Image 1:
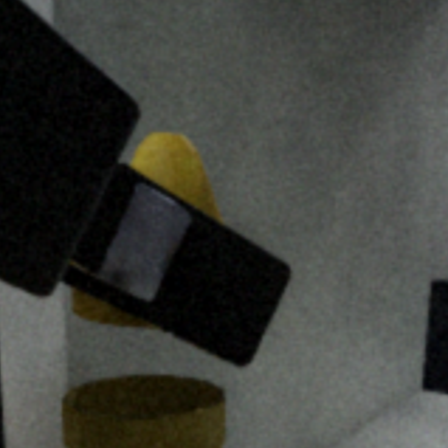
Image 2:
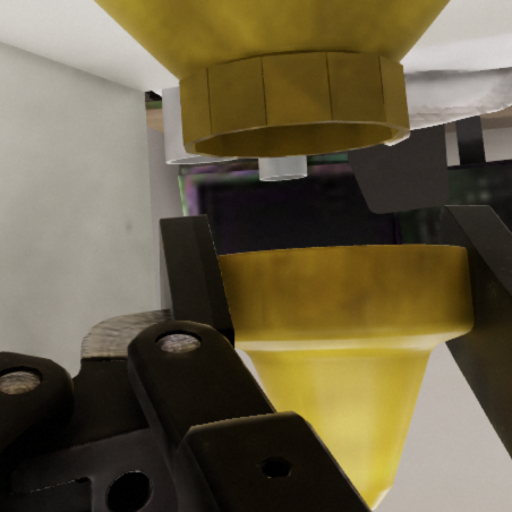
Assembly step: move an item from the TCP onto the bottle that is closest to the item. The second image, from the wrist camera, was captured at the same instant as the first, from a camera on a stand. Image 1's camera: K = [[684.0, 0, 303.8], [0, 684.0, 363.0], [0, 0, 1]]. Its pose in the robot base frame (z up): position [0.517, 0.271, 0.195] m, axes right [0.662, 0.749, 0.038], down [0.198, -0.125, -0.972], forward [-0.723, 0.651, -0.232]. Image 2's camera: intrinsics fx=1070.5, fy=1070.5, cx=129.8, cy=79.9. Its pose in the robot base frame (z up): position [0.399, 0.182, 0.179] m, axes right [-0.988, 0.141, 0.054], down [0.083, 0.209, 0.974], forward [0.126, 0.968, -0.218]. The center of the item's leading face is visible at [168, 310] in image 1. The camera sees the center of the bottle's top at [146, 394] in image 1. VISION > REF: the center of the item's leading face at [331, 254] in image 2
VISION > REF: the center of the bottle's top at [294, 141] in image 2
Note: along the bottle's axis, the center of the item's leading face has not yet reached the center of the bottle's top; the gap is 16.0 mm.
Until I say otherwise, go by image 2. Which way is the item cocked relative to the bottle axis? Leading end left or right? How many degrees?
1° right
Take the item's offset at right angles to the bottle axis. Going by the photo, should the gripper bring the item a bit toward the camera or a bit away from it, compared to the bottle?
A bit toward the camera, 7.8 mm.
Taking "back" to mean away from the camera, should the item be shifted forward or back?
forward
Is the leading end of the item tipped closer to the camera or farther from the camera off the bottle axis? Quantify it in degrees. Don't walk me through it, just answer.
0°
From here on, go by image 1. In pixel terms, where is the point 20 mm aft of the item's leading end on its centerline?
[168, 213]
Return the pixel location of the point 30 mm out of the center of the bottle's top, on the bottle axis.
[144, 245]
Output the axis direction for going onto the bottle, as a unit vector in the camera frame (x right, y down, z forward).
[-0.04, 0.97, 0.23]
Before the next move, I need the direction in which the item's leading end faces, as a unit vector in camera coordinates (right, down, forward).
[-0.05, 0.97, 0.25]
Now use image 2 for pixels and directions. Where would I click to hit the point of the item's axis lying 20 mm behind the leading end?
[342, 395]
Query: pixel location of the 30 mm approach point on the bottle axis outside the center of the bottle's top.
[313, 356]
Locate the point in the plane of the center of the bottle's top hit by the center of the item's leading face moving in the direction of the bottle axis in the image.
[321, 147]
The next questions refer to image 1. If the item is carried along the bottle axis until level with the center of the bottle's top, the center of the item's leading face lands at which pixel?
[169, 384]
